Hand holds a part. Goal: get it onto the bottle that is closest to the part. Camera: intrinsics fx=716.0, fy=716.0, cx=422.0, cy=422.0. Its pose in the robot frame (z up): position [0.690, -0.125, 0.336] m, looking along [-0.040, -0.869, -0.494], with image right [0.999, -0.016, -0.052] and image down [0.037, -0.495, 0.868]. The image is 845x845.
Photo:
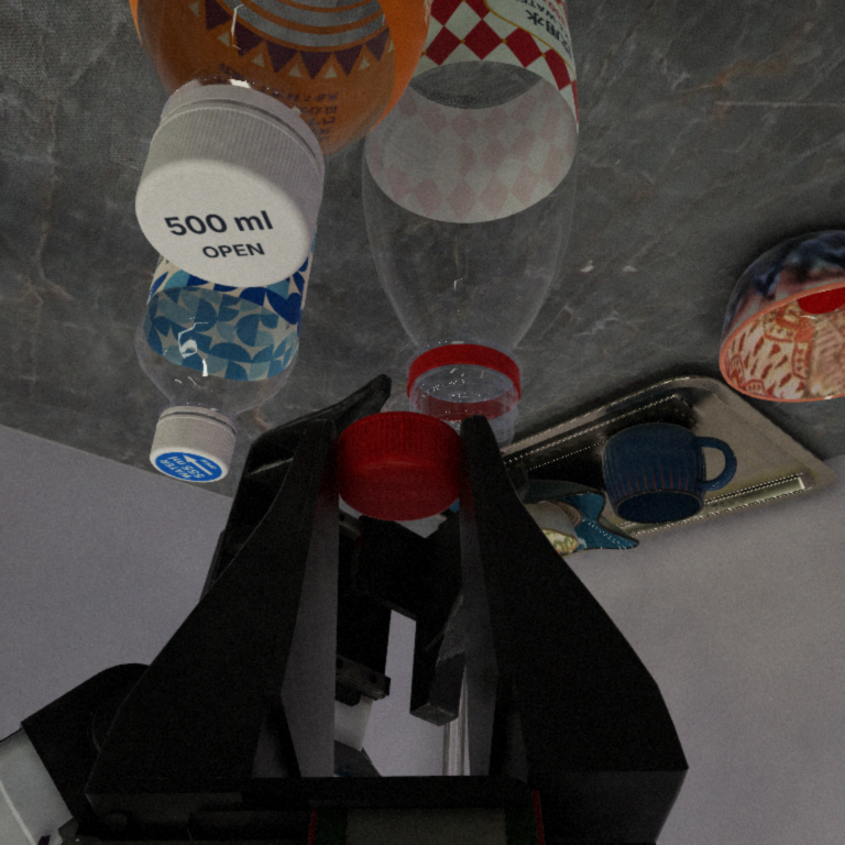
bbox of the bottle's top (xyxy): [412, 411, 512, 459]
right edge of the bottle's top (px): (513, 439)
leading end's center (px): (400, 447)
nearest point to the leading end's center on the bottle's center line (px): (461, 457)
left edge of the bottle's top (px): (411, 433)
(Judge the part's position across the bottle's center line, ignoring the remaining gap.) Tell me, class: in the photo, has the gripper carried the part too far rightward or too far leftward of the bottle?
It has carried it too far leftward.
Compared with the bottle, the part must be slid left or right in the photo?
Right
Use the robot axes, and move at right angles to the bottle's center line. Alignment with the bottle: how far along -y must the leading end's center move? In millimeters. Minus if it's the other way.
+3.8
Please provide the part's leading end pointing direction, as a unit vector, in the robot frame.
[-0.06, -0.10, -0.99]
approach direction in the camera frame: [0.05, -0.87, 0.49]
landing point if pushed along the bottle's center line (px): (401, 426)
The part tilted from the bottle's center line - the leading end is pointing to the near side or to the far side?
far side
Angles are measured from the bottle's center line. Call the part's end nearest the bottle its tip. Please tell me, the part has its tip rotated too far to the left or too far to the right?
Too far to the left.
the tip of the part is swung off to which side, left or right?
left
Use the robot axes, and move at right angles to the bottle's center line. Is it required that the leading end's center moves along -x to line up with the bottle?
no
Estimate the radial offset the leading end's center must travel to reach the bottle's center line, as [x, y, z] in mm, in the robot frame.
[14.4, -3.8, 0.0]
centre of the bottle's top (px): (462, 436)
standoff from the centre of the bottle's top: 5.6 mm
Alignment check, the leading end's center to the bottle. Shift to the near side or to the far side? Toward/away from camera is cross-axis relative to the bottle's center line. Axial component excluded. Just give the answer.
far side
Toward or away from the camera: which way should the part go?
Away from the camera
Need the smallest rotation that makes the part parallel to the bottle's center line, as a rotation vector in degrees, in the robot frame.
[6, -3, 0]
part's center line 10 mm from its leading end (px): (399, 484)
